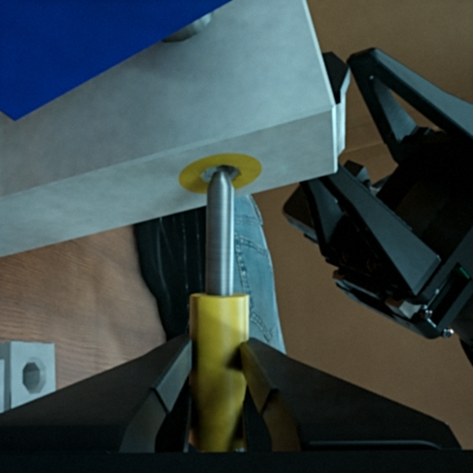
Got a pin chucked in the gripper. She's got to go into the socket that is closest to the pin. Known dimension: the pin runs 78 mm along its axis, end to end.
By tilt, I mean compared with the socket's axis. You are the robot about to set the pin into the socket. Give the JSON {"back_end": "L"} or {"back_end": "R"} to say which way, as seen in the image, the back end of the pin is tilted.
{"back_end": "L"}
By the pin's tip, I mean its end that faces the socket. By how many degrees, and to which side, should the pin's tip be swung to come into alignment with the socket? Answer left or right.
10.1 degrees, left
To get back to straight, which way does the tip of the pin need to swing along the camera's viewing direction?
Away from the camera
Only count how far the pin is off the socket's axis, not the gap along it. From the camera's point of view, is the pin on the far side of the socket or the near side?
The near side
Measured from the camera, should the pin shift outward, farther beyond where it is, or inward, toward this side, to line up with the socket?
Outward
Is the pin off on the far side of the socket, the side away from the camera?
No
